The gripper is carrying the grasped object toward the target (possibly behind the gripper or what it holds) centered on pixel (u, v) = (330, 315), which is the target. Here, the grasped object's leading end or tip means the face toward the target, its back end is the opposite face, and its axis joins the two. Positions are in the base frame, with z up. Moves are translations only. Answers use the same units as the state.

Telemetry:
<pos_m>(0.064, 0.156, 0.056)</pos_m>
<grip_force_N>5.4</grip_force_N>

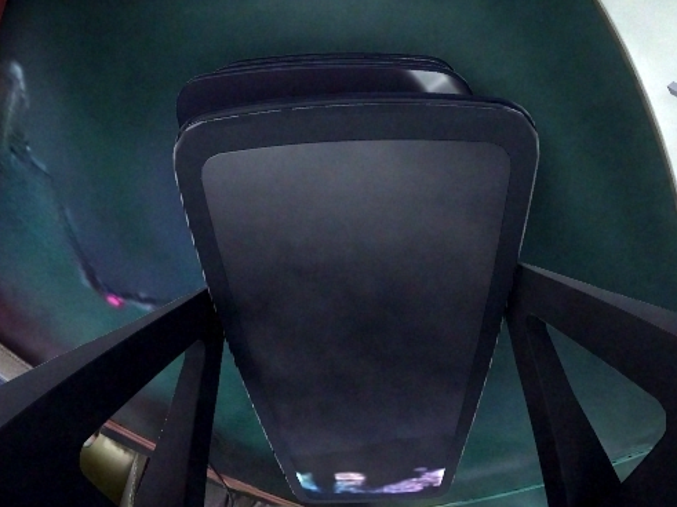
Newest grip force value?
5.4 N
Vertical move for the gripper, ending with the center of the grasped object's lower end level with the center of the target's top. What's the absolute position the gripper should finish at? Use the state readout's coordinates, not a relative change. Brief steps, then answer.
Now at (0.064, 0.156, 0.056)
Move by (0.000, 0.000, -0.025)
x: 0.064 + 0.000 = 0.064
y: 0.156 + 0.000 = 0.156
z: 0.056 - 0.025 = 0.031
=> (0.064, 0.156, 0.031)
